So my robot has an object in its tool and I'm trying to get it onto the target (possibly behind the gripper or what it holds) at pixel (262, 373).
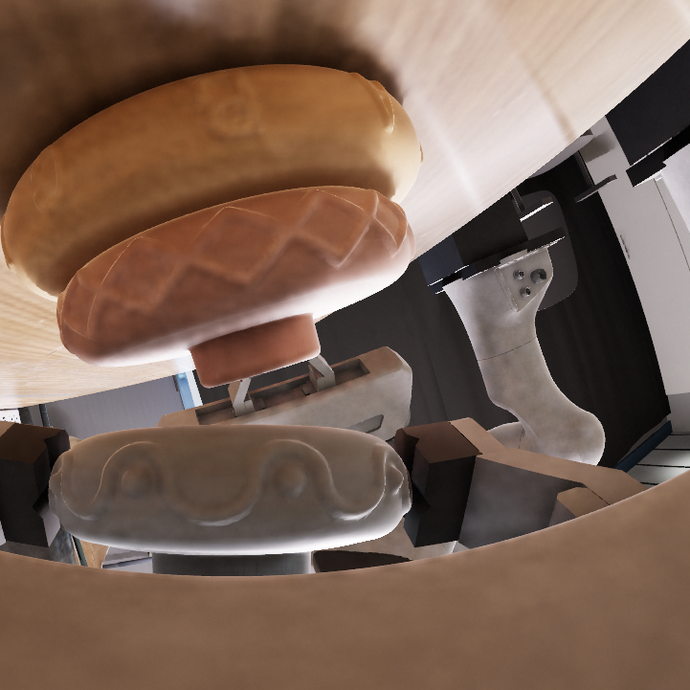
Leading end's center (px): (230, 455)
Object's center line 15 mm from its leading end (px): (231, 536)
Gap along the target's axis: 13.0 mm
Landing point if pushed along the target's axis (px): (210, 388)
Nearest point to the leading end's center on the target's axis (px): (280, 431)

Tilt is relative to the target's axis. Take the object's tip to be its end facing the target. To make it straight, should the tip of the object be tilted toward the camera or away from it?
The tip should be tilted 20° toward the camera.

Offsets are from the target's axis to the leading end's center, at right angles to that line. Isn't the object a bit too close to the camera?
Yes
